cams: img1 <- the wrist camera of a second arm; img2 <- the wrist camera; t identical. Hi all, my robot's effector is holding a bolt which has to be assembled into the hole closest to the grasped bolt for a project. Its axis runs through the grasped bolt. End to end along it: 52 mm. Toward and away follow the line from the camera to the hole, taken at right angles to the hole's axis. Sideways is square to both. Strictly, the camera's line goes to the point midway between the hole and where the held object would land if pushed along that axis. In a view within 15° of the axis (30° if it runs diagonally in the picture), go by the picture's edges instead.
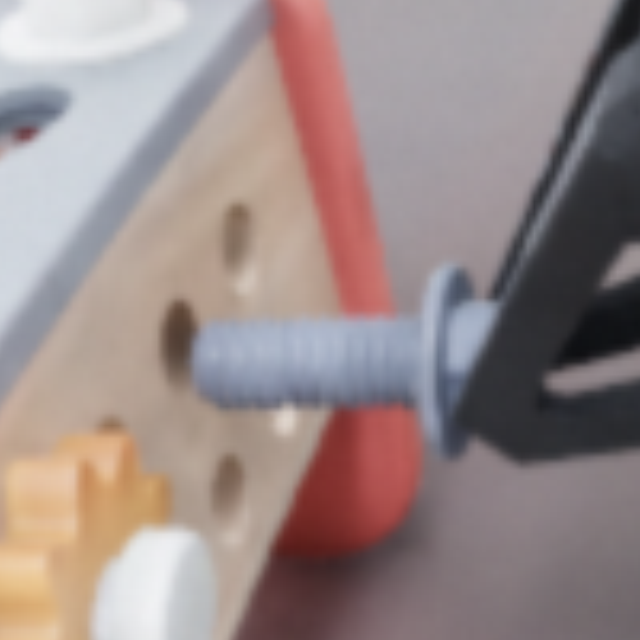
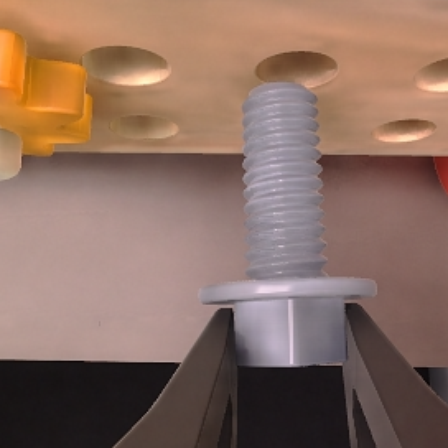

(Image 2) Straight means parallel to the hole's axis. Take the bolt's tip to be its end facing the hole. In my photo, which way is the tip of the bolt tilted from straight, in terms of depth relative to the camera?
Toward the camera
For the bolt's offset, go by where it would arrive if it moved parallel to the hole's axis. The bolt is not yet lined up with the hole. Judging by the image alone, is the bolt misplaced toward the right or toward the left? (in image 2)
Toward the left
